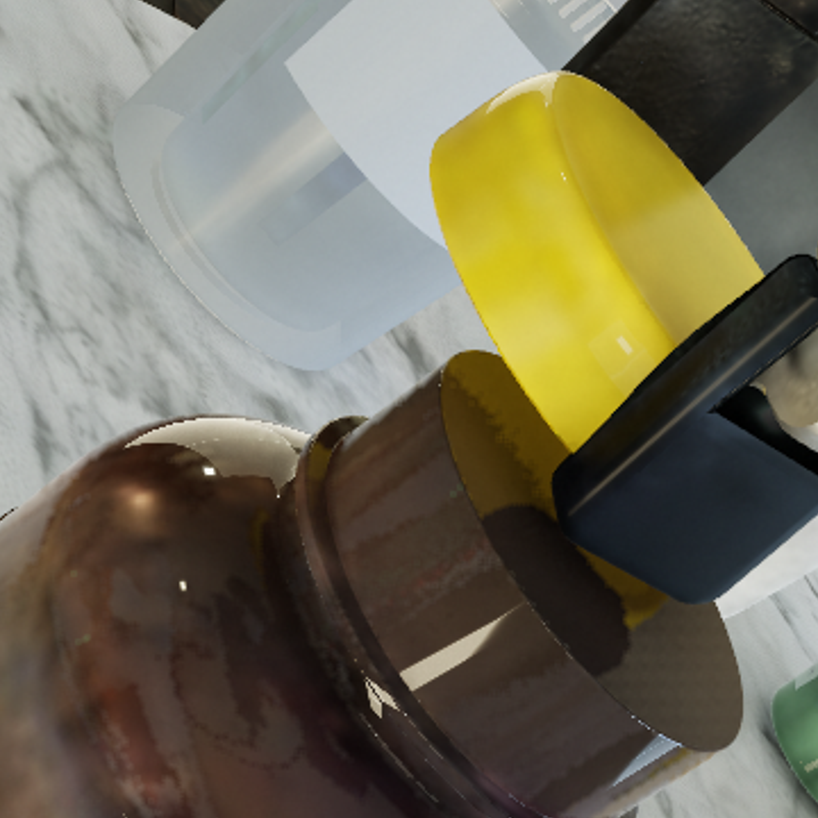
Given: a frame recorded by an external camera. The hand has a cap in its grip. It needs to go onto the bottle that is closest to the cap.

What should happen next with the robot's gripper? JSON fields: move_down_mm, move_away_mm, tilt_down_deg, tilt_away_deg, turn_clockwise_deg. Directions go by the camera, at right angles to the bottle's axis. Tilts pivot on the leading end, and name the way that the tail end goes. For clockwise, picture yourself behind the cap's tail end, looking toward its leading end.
{"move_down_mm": 17.7, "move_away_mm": -19.2, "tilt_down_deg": -2, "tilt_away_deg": -1, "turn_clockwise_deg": 0}
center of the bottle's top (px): (597, 543)
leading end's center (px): (589, 344)
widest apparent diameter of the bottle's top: 482 px
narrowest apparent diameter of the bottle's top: 163 px
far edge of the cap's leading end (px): (648, 310)
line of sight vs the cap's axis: 73°
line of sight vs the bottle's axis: 70°
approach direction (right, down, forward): [-0.74, 0.56, 0.37]
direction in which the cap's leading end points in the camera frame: [-0.77, 0.53, 0.36]
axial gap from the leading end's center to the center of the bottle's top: 5.9 mm
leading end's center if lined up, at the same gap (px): (642, 512)
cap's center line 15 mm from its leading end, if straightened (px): (696, 265)
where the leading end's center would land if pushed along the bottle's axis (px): (548, 374)
